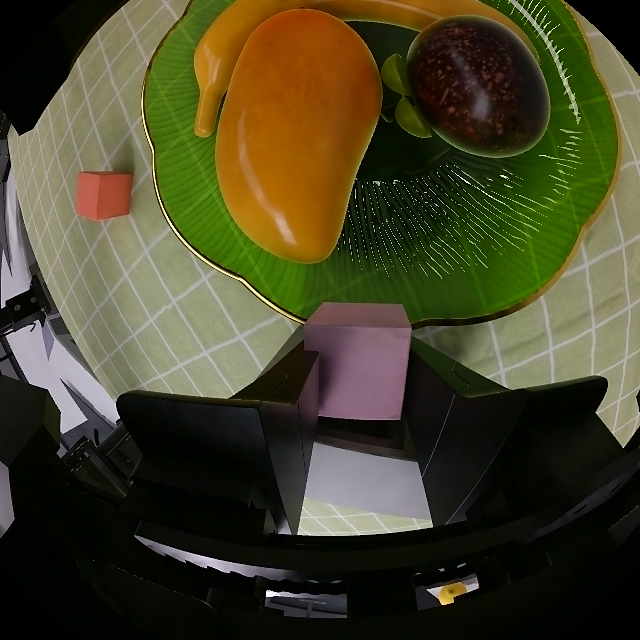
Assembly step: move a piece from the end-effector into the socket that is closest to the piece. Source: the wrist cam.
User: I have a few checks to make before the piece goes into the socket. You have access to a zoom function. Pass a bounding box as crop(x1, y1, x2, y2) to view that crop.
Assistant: crop(200, 270, 450, 520)
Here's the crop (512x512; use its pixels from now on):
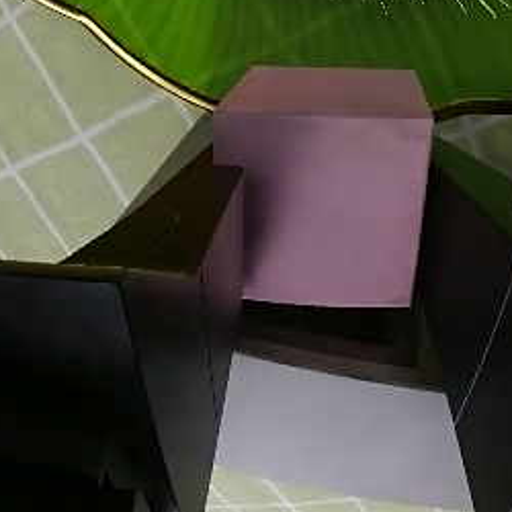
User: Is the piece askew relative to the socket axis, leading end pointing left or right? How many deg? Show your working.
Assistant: Leading end at (323, 256)
30 mm back along its center line: (326, 107)
If it were straight, that would be at (346, 118)
The difference has a component of 21.3 px left
At about 5.79 px/mm, that's 21.3 / 5.79 = 3.7 mm
Its back end leans asin(3.7 / 30) = 7° that way, so its leading end points right
Answer: 7° right
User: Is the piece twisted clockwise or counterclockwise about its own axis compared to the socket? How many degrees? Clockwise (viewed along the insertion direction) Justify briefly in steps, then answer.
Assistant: Across its leading end, its midline runs from (240, 249) to (407, 260)
Matched to the socket, that would run from (241, 247) to (407, 262)
So it's rolled about 3° counterclockwise
Answer: 3° counterclockwise
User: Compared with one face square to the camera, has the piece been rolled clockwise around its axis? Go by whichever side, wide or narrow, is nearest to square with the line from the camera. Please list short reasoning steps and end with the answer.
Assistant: Across its leading end, its midline runs from (240, 249) to (407, 260)
Square to the camera, that would run from (238, 252) to (407, 257)
So it's rolled about 5° clockwise
Answer: Yes
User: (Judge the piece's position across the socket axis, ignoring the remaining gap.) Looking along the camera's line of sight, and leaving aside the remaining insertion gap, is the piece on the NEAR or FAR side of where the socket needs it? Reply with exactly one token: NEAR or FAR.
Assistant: NEAR
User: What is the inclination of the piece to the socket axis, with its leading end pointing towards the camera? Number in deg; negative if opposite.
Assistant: 8
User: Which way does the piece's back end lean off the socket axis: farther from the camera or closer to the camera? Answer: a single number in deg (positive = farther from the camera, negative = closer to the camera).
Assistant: 8
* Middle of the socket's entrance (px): (319, 269)
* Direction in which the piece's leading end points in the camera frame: [0.03, 0.96, 0.26]
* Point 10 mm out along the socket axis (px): (325, 231)
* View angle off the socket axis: 49°
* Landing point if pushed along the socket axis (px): (318, 279)
